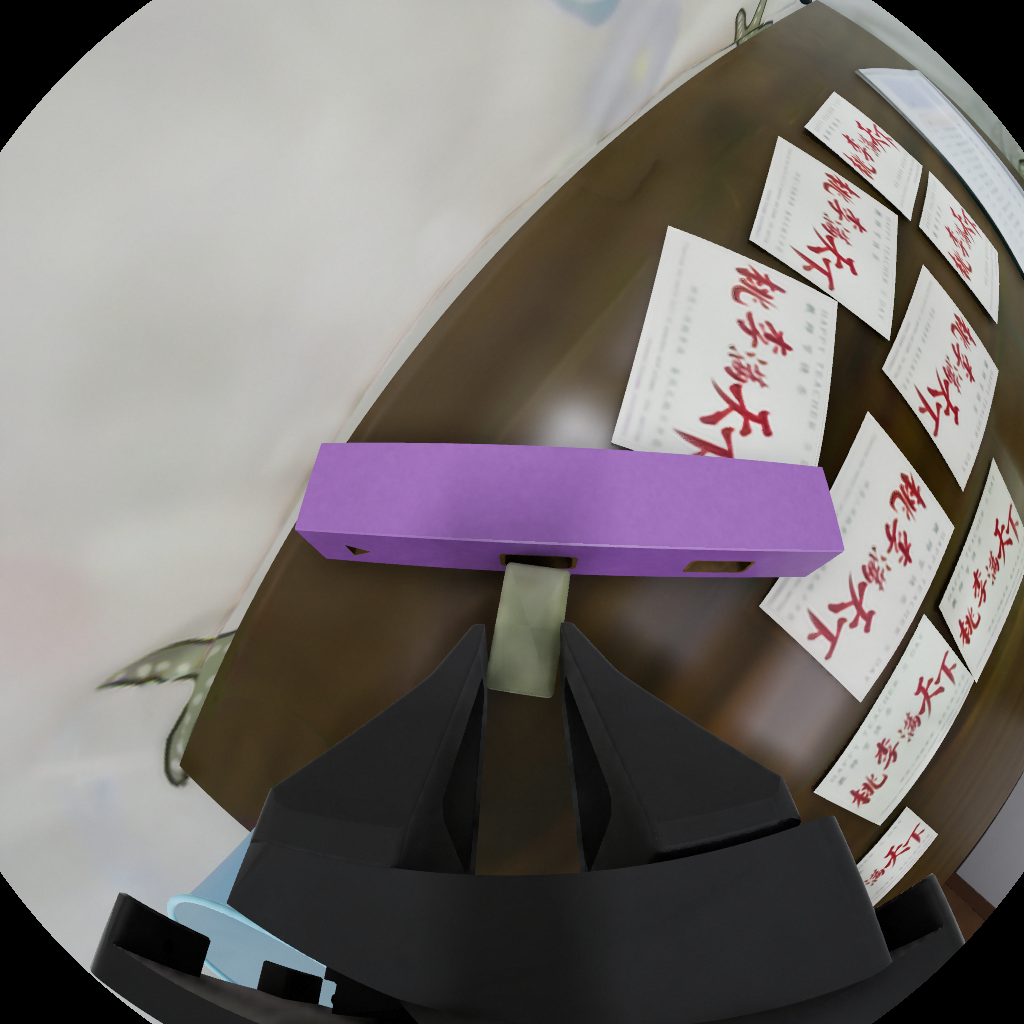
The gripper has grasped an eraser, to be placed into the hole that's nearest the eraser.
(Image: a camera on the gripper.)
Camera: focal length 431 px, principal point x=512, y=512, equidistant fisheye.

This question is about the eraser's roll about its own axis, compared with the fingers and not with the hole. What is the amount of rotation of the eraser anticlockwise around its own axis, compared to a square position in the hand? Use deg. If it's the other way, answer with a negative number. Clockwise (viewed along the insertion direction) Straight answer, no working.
1
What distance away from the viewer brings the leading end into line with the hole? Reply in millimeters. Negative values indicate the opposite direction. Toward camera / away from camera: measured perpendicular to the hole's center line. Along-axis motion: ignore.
2
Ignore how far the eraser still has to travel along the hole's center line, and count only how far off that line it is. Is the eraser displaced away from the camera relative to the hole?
No
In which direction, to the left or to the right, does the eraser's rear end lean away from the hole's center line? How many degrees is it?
6° left
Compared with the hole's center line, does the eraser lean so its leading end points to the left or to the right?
Right
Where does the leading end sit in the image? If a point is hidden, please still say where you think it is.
x=538, y=569
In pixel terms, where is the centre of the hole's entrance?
x=538, y=561
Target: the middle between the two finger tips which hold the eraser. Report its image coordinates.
x=522, y=640
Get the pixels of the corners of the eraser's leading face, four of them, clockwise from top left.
x=506, y=560, x=571, y=568, x=569, y=577, x=508, y=569
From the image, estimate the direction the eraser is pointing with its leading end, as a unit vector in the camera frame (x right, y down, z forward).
[0.17, -0.87, 0.46]
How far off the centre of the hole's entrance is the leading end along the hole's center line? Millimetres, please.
3 mm
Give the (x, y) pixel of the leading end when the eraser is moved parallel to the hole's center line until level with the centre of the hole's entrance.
x=539, y=559
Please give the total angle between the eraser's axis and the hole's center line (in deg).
6
